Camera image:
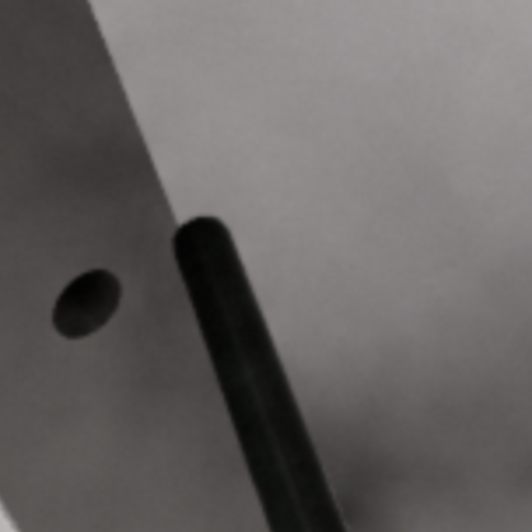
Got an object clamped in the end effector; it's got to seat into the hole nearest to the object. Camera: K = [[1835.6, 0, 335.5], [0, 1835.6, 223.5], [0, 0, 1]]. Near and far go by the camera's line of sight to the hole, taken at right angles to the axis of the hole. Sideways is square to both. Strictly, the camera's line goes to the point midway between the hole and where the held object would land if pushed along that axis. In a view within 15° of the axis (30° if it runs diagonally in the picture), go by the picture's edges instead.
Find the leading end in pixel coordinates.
(197, 230)
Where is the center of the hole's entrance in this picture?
(87, 304)
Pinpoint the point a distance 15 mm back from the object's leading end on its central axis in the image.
(260, 399)
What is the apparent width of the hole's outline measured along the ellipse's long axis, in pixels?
81 px
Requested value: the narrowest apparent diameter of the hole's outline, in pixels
53 px
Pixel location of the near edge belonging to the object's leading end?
(182, 214)
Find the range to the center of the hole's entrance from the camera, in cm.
12.4 cm
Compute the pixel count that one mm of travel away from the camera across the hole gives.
10.0
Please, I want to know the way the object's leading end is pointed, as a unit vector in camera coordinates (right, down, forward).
[-0.30, -0.67, 0.68]
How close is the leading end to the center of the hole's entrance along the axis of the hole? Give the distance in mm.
4.1 mm
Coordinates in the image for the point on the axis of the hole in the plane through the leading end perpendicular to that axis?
(121, 336)
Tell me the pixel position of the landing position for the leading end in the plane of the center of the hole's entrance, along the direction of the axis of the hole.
(161, 199)
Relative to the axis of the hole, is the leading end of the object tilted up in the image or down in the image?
up
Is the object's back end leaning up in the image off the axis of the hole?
no
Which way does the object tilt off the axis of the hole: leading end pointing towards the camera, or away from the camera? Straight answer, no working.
away
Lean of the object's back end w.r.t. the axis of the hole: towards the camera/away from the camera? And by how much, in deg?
towards, 6.5°
